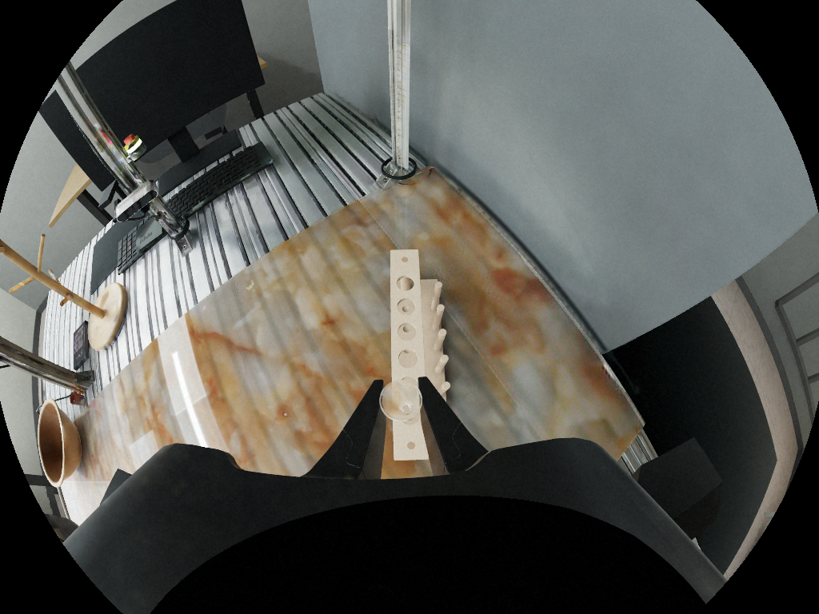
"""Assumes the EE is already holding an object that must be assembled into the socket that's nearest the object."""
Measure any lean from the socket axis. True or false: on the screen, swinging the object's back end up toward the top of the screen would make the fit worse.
False
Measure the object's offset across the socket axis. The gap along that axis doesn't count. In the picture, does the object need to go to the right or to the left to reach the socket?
It needs to go to the right.
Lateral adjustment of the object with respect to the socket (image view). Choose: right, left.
Right
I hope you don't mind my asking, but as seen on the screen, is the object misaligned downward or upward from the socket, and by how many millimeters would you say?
Upward, 6.4 mm
